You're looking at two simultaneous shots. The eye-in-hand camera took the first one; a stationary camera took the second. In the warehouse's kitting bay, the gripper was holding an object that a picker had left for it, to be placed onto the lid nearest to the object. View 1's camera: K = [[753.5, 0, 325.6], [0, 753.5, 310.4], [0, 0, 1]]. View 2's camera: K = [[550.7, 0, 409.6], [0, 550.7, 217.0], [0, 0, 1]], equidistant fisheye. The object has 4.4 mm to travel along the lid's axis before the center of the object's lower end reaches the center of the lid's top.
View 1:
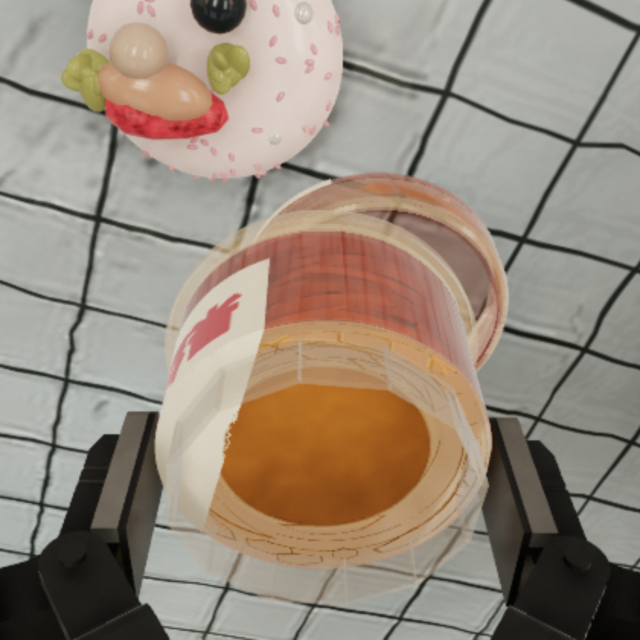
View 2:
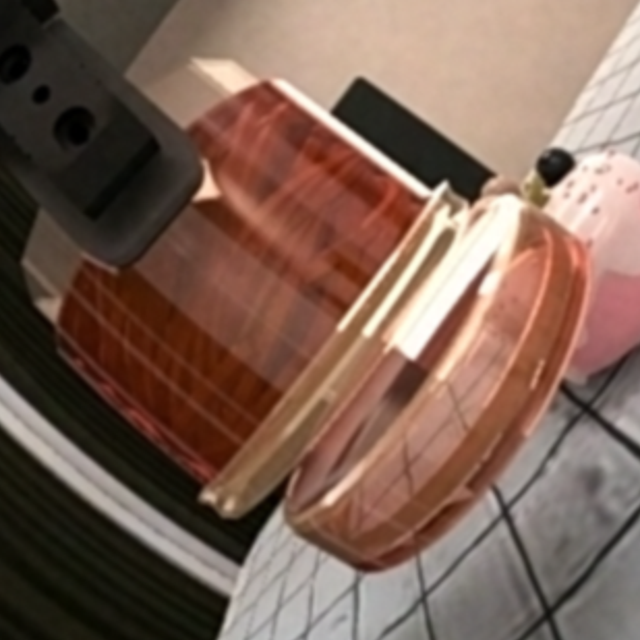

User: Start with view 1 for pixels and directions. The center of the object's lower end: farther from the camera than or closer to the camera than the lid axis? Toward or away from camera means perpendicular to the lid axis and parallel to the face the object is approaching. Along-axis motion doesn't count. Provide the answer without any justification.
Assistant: farther
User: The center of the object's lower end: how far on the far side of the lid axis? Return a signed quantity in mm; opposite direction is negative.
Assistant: 3.6
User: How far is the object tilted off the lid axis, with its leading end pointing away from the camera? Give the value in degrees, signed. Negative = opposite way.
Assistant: 3
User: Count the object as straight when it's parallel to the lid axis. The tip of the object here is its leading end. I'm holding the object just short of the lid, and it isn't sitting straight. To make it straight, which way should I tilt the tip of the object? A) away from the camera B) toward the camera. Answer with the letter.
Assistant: B
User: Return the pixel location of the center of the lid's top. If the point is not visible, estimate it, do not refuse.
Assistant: (375, 320)
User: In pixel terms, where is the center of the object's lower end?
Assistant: (321, 344)
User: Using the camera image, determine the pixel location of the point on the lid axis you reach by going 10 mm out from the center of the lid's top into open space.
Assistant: (378, 342)
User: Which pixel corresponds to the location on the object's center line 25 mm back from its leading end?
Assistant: (323, 402)
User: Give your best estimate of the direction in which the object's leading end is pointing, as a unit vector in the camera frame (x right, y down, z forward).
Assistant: [-0.02, -0.54, 0.84]
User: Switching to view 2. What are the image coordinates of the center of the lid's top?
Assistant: (390, 352)
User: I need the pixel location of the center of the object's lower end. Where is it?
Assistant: (346, 360)
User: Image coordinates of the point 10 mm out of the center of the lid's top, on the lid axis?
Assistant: (346, 321)
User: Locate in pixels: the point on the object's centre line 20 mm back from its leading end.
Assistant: (271, 301)
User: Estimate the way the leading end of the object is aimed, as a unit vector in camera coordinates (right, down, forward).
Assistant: [0.78, 0.62, 0.03]
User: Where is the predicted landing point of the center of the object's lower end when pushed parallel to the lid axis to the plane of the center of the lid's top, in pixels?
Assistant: (363, 372)
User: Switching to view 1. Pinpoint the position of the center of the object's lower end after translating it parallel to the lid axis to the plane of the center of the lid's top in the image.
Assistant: (321, 334)
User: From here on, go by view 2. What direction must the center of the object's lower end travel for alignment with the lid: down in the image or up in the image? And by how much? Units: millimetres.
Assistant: 6.3 mm up
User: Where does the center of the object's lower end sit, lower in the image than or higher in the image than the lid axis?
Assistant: lower
